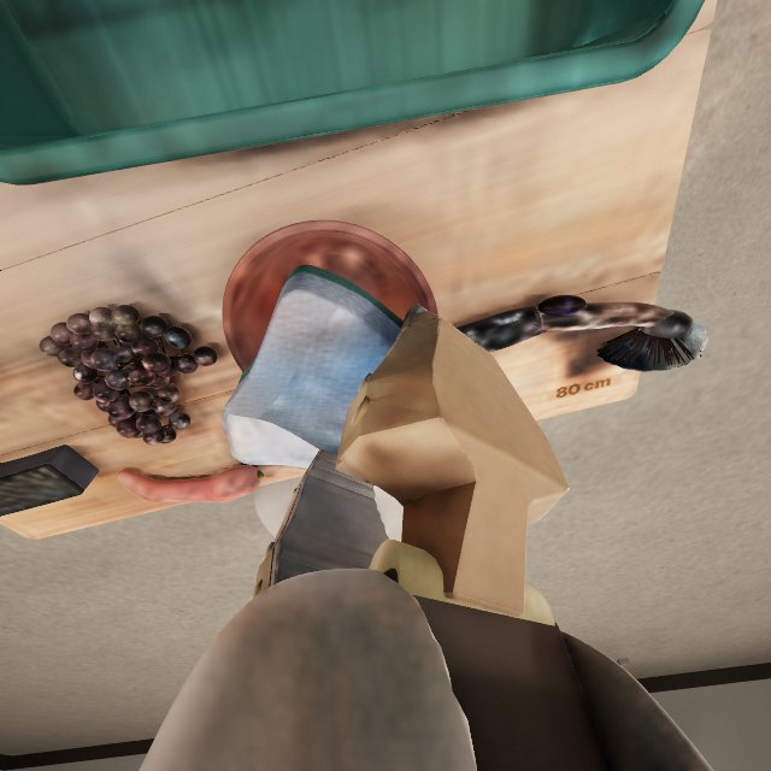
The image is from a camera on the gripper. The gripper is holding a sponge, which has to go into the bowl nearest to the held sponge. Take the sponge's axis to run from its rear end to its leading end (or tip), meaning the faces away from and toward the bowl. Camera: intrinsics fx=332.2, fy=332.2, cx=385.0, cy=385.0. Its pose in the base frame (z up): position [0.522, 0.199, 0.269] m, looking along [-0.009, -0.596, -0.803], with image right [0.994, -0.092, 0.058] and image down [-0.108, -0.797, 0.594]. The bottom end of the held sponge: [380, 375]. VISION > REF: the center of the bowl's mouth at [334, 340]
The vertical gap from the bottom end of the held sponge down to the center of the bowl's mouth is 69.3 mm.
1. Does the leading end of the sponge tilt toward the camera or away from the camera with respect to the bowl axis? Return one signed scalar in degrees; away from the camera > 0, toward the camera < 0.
-1
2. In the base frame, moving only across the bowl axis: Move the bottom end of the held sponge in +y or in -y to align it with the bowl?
-y
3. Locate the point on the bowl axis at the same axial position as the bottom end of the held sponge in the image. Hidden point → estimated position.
[325, 402]
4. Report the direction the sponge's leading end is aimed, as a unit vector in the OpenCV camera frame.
[-0.08, -0.61, 0.79]
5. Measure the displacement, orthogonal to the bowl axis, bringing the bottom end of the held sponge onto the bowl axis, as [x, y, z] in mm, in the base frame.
[-30.9, -14.0, 0.0]
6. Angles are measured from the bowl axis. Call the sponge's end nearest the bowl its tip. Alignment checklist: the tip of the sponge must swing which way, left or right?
right
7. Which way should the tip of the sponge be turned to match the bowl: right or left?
Right
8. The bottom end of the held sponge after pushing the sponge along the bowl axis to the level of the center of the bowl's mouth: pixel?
[375, 316]
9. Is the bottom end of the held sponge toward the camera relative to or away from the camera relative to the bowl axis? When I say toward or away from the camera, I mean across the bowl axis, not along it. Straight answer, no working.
toward
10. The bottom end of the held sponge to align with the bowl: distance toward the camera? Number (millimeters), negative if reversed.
-19.3
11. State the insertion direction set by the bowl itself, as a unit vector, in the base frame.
[0.00, 0.00, -1.00]
